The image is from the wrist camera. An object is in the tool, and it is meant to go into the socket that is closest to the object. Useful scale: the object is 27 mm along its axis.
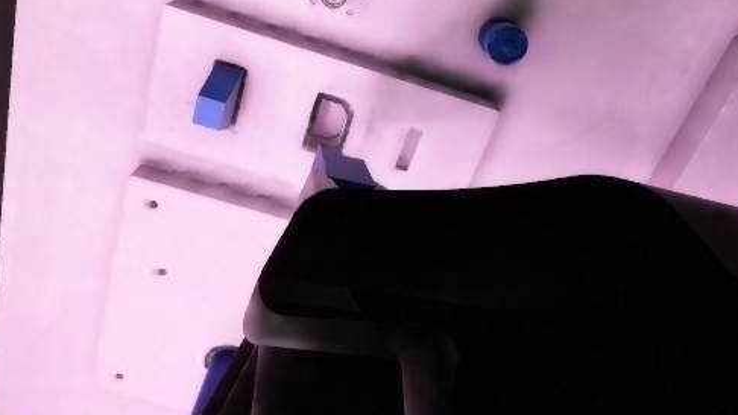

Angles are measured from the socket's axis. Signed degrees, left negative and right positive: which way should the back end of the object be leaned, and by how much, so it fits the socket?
-11.9°
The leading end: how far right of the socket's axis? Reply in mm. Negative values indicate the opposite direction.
2.4
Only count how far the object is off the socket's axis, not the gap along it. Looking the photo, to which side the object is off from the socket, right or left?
Right
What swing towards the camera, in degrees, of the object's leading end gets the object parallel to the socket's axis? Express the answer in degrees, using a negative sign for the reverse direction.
5.9
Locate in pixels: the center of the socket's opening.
(328, 126)
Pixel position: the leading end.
(326, 173)
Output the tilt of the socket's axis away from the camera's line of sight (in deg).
23.6°
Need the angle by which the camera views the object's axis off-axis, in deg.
25.7°
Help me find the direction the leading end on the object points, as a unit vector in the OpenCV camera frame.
[-0.21, -0.31, 0.93]
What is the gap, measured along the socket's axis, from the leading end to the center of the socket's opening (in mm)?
35.4 mm
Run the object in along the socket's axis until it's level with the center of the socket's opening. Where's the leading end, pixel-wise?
(336, 125)
